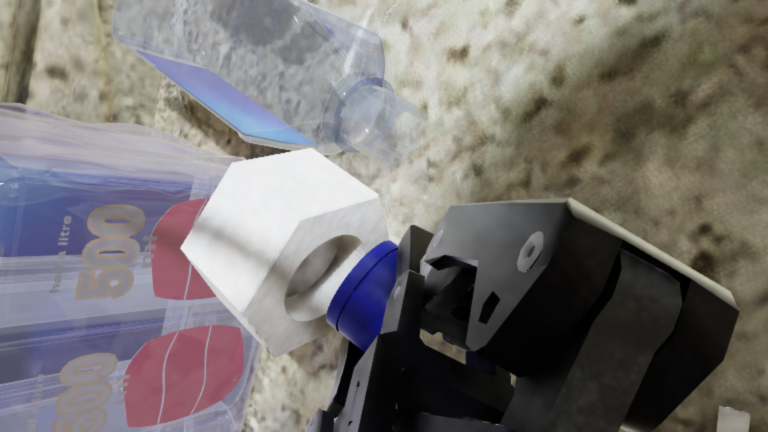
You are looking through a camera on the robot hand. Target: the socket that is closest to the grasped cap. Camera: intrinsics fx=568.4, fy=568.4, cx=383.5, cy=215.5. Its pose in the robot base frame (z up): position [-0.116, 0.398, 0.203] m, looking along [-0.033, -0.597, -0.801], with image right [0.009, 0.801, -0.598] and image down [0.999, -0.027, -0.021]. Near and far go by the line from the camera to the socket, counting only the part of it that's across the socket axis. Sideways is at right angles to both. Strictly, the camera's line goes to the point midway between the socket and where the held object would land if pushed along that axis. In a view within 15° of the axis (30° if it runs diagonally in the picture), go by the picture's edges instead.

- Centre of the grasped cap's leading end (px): (361, 282)
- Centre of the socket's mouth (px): (326, 278)
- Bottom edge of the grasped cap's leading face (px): (328, 323)
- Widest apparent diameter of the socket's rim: 104 px
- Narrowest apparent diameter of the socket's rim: 55 px
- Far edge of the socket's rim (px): (346, 294)
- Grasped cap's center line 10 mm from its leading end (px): (386, 301)
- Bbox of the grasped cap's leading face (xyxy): [326, 240, 393, 323]
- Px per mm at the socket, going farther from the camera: 1.7
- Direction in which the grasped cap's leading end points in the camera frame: [-0.77, -0.56, 0.30]
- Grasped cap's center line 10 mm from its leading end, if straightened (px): (383, 300)
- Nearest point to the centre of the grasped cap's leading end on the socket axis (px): (353, 301)
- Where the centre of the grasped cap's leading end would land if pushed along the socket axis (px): (333, 259)
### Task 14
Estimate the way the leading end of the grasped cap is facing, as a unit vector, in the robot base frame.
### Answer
[-0.58, -0.78, 0.23]
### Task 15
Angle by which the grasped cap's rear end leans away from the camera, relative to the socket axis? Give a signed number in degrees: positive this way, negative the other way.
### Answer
14
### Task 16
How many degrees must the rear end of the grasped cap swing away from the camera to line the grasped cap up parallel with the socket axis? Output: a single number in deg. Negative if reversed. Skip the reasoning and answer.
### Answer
-14
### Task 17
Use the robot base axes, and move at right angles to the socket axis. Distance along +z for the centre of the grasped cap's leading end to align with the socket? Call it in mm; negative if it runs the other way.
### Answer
-1
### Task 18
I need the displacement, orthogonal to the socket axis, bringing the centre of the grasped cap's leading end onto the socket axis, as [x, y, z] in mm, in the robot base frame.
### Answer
[6.3, -3.9, -0.7]
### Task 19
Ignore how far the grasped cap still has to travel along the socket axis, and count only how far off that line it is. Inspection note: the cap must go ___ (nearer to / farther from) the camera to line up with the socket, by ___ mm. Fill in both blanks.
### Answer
Farther from, 4 mm
